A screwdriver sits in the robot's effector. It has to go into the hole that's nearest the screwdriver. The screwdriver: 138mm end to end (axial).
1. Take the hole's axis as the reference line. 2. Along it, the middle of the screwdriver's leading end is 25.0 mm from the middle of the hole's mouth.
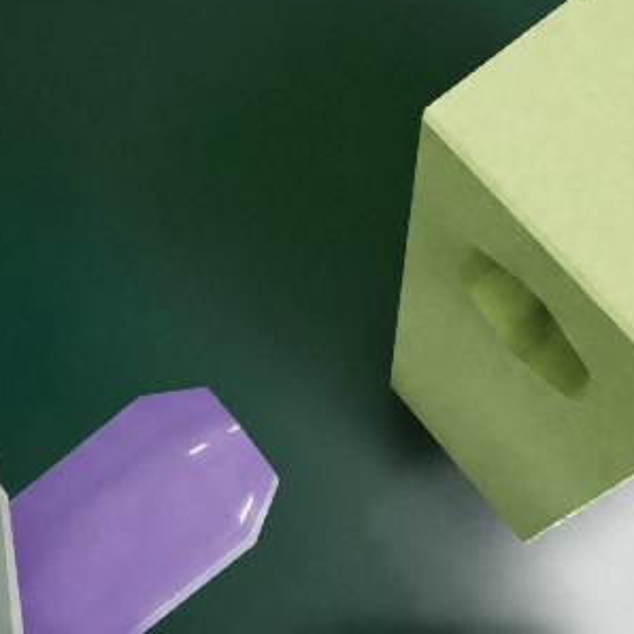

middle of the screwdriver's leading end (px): (242, 434)
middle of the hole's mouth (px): (520, 322)
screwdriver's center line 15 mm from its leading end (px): (105, 544)
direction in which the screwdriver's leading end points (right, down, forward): [0.78, -0.61, 0.14]
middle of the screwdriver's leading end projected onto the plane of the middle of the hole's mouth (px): (462, 261)

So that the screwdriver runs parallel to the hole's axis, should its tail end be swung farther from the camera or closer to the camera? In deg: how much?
1 degree farther

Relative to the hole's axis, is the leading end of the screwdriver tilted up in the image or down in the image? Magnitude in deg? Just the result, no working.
1 degree up

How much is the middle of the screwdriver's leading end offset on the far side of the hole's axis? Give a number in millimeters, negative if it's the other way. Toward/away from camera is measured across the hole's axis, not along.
+2

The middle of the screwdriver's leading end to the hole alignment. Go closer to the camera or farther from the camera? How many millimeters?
2 mm closer
